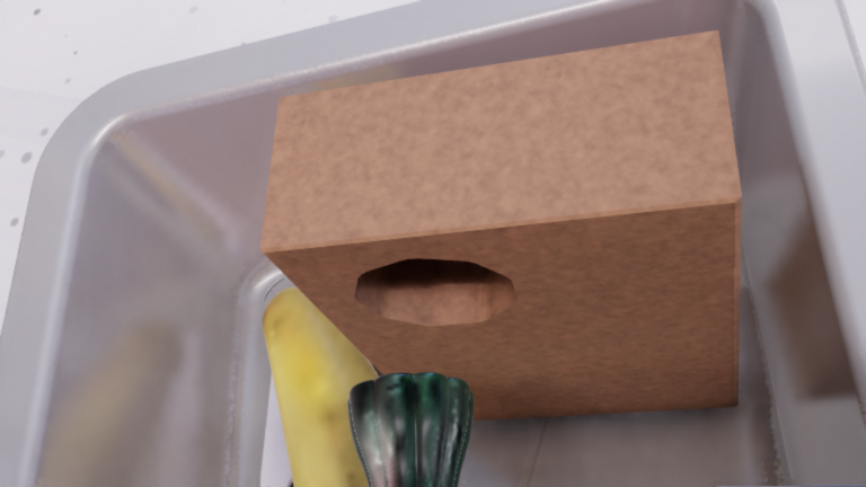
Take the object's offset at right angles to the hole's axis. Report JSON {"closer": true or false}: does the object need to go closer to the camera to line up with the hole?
{"closer": true}
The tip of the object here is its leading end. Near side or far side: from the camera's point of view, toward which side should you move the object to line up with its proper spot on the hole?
Near side
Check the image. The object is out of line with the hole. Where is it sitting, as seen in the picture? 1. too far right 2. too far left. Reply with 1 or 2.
2
